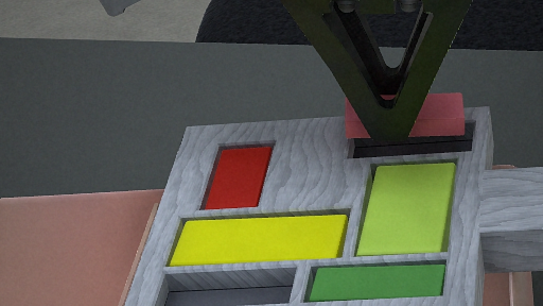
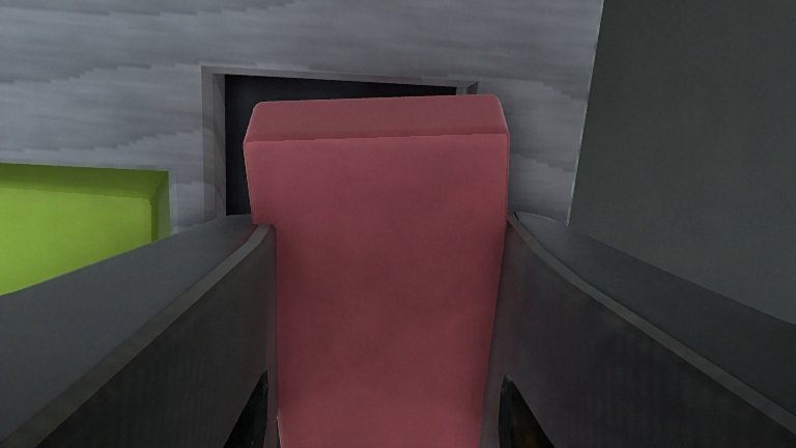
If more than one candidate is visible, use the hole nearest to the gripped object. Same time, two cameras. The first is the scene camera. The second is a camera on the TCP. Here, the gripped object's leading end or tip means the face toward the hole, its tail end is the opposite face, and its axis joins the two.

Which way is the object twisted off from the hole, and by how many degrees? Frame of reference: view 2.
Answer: Counterclockwise, 5.6°

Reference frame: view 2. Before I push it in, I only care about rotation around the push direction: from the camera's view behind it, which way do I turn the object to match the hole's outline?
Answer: Clockwise

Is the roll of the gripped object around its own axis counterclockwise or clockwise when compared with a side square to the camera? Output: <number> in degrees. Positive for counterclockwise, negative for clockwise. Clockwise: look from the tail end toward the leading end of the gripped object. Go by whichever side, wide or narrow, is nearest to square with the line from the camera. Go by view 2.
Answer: 1.6

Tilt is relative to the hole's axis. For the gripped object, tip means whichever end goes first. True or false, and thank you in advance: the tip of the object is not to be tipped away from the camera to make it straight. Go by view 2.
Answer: False

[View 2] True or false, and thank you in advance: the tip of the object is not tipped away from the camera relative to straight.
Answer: True

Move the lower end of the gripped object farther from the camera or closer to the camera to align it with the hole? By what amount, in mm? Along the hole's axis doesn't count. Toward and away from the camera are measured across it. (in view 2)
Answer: farther, 2.0 mm

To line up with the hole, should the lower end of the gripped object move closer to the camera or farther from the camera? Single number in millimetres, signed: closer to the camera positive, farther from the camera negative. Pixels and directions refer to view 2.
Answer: -2.0
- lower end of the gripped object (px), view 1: [404, 124]
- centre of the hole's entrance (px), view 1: [410, 139]
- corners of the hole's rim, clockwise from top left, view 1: [351, 128], [475, 120], [472, 150], [345, 158]
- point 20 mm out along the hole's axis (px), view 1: [404, 91]
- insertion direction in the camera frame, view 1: [0.15, 0.86, 0.49]
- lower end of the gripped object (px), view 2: [386, 320]
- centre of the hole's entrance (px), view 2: [330, 319]
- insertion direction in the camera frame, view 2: [-0.04, -0.42, 0.91]
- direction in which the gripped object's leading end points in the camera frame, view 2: [-0.02, -0.51, 0.86]
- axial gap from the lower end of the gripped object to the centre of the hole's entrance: 3.5 mm
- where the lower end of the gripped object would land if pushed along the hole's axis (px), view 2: [385, 300]
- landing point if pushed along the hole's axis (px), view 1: [405, 132]

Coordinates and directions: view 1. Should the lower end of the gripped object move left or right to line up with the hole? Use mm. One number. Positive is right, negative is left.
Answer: 1.5

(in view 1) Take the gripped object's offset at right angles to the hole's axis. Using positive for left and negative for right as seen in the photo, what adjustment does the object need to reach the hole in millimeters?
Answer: -1.5 mm

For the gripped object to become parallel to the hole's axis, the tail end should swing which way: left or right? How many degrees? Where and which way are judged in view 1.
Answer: left, 5.7 deg

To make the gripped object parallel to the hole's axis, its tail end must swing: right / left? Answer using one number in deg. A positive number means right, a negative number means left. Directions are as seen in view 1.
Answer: -5.7

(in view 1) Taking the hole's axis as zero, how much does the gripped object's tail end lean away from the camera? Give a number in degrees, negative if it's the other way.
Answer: -1.5
